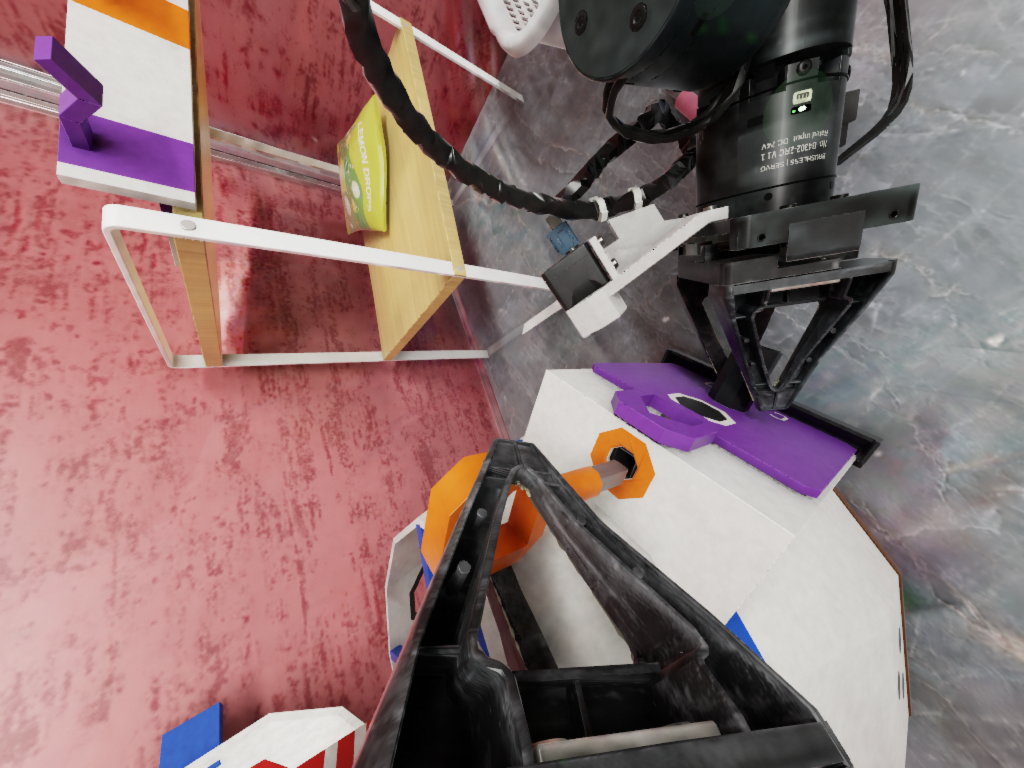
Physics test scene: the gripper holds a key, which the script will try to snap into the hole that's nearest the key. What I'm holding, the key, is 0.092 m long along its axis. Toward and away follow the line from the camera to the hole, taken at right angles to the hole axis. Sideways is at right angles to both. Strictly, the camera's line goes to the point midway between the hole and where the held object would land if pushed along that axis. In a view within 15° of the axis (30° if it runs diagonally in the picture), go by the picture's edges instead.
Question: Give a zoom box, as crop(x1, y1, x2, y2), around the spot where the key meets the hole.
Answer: crop(550, 430, 670, 550)
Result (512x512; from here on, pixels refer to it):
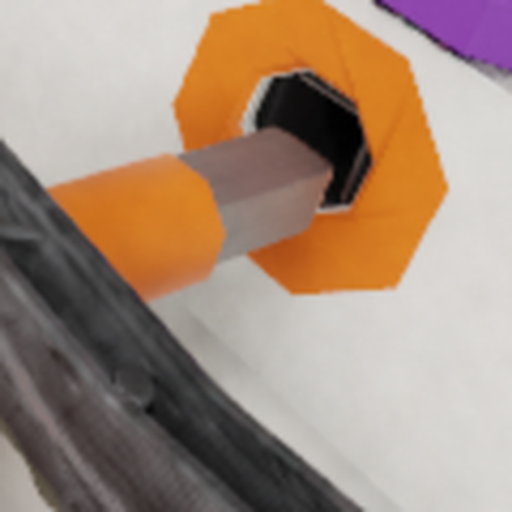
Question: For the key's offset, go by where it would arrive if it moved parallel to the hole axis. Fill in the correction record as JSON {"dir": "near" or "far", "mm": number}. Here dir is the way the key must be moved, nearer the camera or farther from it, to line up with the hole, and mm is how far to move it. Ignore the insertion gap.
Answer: {"dir": "far", "mm": 2.6}
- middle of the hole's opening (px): [299, 143]
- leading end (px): [305, 172]
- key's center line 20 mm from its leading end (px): [185, 213]
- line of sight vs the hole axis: 36 degrees
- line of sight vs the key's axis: 37 degrees
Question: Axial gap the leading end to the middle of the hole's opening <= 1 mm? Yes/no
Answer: no
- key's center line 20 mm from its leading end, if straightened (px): [188, 213]
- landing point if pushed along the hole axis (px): [329, 163]
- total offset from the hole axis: 4.0 mm
